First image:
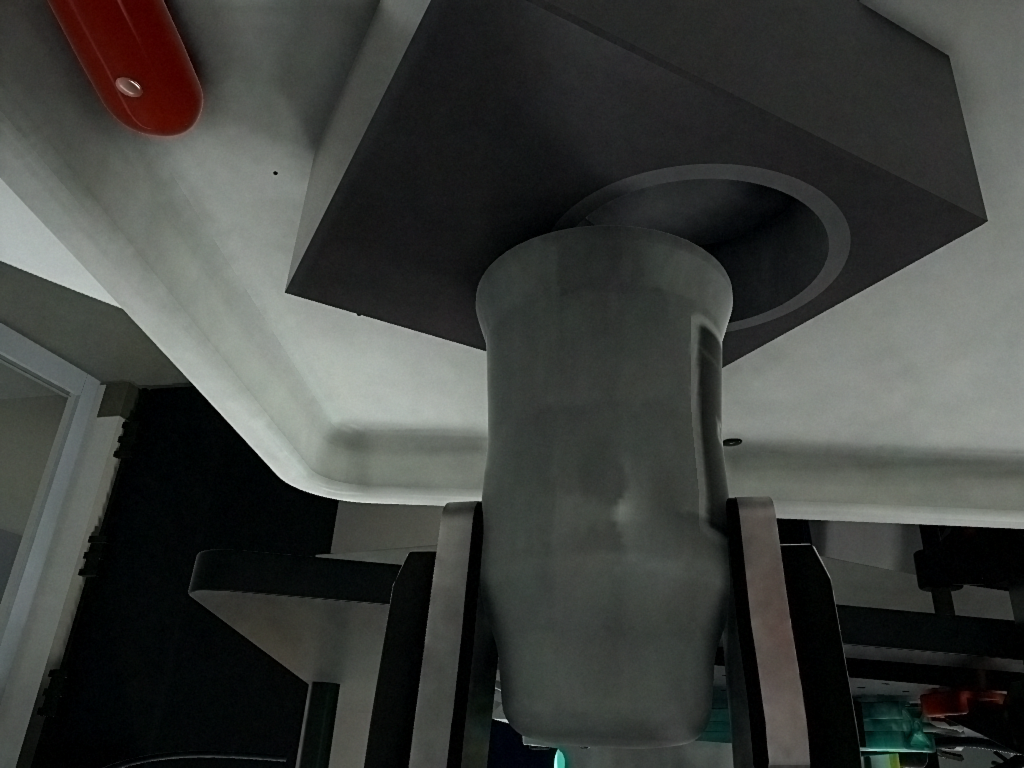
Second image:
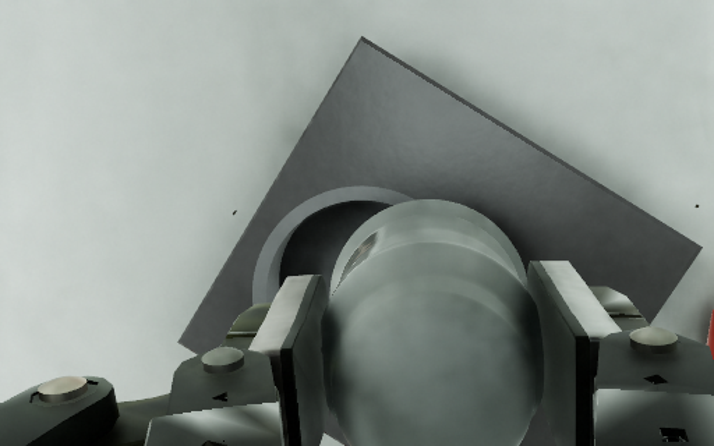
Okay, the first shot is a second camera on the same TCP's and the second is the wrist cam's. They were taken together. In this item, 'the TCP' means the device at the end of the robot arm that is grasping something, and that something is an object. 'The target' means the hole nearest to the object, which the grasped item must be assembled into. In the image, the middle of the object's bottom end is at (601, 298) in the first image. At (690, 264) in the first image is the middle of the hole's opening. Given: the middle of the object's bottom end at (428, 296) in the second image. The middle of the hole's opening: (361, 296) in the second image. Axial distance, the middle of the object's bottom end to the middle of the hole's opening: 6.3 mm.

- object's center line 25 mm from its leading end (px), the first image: (603, 430)
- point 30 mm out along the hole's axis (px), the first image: (696, 422)
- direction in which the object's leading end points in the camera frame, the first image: [0.04, -0.90, 0.43]
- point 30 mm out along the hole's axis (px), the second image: (353, 326)
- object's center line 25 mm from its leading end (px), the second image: (429, 321)
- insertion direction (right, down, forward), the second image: [0.06, -0.11, 0.99]
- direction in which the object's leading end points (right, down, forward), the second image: [0.08, -0.11, 0.99]
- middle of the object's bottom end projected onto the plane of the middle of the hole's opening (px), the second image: (427, 290)
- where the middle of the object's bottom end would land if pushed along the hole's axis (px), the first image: (602, 268)
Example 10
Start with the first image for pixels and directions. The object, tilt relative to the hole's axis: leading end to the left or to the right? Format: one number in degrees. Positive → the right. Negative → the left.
-1
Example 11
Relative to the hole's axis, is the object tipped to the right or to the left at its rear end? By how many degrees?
1 degree right
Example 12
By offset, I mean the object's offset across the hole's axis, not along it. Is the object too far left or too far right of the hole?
left
